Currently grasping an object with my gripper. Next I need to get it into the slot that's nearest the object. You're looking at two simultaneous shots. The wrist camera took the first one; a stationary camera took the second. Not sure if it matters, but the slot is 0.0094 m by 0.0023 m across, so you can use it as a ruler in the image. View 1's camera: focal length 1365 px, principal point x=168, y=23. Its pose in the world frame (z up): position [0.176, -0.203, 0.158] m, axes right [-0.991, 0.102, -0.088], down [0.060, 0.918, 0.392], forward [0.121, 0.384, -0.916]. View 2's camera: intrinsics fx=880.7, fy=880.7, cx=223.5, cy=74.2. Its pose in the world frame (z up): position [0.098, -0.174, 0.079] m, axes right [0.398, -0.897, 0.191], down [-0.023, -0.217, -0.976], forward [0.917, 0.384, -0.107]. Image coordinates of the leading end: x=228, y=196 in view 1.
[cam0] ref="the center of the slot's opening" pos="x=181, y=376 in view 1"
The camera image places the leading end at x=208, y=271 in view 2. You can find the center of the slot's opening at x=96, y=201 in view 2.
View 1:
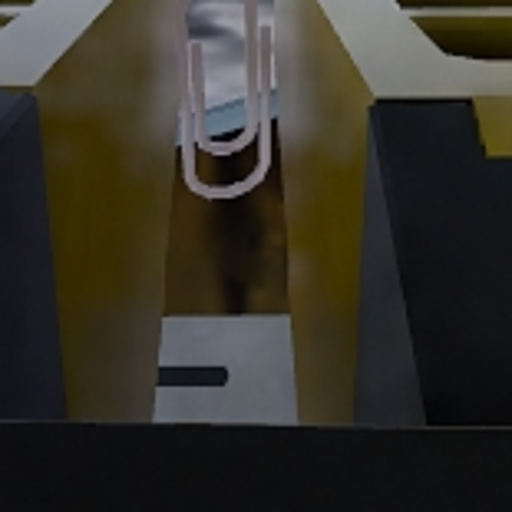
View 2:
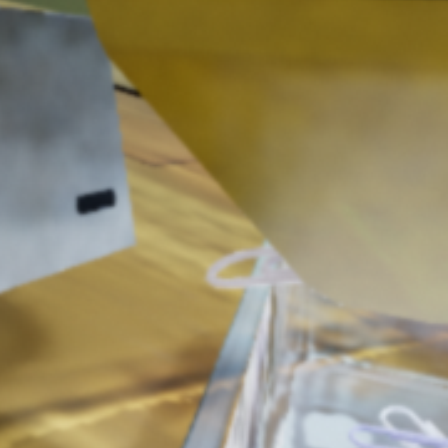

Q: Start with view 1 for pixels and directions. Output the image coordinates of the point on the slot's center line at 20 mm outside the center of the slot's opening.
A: x=154, y=256
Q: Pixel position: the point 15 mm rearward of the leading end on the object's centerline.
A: x=225, y=91
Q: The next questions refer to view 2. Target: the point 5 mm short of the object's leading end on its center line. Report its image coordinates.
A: x=248, y=267
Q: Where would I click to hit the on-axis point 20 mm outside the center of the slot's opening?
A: x=242, y=183
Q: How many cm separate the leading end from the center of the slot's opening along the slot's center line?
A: 1.70 cm
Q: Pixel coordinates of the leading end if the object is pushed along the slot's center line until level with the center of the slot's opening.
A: x=80, y=281
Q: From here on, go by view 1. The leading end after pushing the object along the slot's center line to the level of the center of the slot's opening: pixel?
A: x=244, y=299
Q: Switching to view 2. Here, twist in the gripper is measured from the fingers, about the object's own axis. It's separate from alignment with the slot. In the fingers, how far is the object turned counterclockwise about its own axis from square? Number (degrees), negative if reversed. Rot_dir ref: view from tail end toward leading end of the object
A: 14.2
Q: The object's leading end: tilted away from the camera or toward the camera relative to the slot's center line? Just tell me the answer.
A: Away
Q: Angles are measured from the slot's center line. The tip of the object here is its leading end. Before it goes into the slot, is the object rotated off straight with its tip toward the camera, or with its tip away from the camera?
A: It's rotated with its tip away from the camera.
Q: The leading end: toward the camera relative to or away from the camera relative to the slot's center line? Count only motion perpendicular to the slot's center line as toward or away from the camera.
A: Toward
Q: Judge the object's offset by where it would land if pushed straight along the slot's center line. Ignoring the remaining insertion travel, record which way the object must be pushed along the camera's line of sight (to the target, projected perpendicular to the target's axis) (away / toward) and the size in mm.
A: Away, 4.9 mm
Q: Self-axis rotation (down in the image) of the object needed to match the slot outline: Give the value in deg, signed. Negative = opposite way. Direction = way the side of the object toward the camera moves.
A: -15.9
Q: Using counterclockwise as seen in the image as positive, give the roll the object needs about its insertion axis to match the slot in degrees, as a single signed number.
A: -15.9
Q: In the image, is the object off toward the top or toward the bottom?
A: Bottom
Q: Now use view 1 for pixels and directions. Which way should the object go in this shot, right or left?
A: It should go left.
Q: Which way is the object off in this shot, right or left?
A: It's off to the right.
